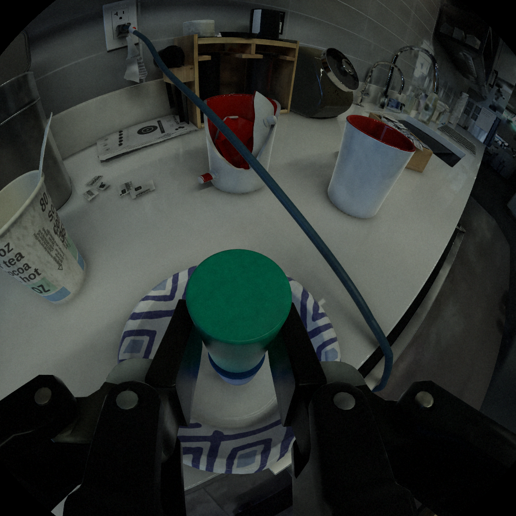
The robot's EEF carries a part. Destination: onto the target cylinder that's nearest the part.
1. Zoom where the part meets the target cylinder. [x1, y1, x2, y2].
[170, 260, 330, 420]
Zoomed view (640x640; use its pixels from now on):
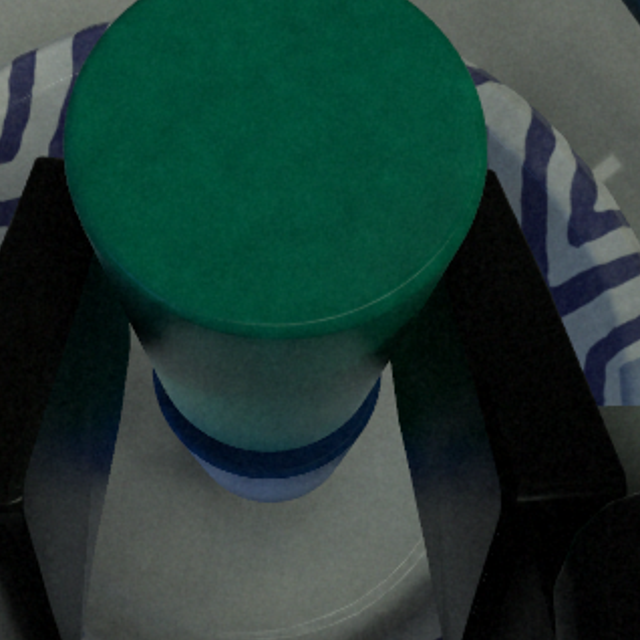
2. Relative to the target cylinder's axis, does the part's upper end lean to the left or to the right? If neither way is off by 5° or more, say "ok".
ok
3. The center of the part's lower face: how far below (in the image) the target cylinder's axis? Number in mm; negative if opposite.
-2.6
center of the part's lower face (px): (266, 342)
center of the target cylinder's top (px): (266, 365)
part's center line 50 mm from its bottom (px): (273, 187)
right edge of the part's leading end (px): (379, 345)
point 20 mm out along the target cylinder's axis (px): (265, 326)
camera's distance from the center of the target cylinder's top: 11.7 cm
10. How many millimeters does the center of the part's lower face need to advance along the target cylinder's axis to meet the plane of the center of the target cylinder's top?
Can't tell exactly when looking along the axis: probably 0 to 11 mm. A side view would settle it.
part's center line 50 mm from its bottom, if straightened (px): (263, 187)
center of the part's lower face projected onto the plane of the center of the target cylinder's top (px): (267, 345)
